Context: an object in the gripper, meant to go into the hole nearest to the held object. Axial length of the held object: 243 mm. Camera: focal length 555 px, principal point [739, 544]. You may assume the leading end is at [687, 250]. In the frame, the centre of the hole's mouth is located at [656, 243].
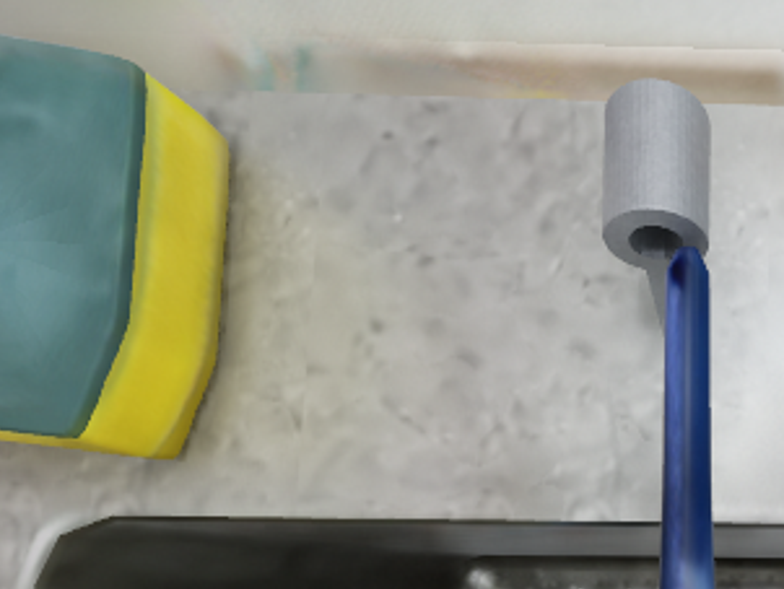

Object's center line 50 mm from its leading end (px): [687, 477]
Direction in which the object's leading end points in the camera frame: [0.01, -0.99, -0.17]
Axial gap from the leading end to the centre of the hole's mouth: 1.7 mm
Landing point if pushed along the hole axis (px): [687, 243]

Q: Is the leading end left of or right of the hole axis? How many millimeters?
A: Right, 6.9 mm

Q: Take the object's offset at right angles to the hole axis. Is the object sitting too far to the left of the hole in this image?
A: No

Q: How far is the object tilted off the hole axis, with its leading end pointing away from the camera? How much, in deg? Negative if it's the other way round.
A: -12.9

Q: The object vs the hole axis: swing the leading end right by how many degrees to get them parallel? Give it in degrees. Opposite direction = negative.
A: 1.1
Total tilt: 13.0 degrees
